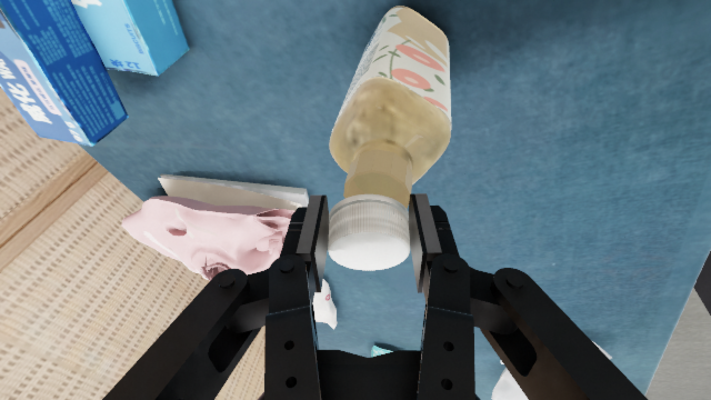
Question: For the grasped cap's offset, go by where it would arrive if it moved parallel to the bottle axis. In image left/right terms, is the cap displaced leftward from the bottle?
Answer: Yes
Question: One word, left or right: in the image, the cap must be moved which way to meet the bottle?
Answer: right
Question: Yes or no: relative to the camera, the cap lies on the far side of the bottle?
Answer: Yes
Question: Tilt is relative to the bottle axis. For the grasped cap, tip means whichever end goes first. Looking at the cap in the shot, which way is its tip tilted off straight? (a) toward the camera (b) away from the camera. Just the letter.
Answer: a
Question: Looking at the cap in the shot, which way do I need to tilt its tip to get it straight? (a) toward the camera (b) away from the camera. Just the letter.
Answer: b
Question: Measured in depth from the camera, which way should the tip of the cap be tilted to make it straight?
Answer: Away from the camera
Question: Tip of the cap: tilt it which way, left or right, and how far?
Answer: 10° to the right
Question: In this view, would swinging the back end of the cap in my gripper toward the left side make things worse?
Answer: No
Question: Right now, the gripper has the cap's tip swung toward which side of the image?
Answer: Left
